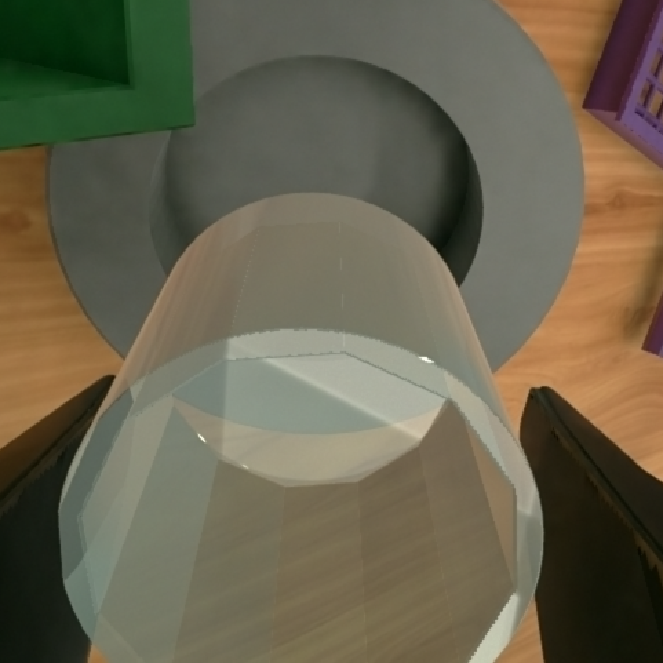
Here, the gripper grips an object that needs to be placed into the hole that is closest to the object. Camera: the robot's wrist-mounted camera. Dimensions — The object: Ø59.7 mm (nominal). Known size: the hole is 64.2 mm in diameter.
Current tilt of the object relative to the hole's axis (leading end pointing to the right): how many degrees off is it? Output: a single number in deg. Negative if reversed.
0
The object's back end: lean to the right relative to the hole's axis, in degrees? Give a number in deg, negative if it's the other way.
0
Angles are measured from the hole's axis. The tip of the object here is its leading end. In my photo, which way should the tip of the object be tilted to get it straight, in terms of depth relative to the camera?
Toward the camera
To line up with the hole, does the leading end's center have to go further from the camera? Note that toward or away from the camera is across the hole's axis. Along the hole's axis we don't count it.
No
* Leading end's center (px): x=311, y=344
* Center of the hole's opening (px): x=316, y=220
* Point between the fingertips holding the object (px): x=309, y=370
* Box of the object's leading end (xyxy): [155, 192, 467, 480]
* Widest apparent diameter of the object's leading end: 311 px
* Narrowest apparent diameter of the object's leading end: 286 px
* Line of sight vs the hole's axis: 25 deg
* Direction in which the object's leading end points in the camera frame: [-0.02, -0.31, 0.95]
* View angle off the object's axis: 23 deg
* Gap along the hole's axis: 11.4 mm
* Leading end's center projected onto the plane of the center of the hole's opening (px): x=312, y=313
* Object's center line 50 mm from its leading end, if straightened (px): x=306, y=531
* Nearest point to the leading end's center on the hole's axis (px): x=315, y=247
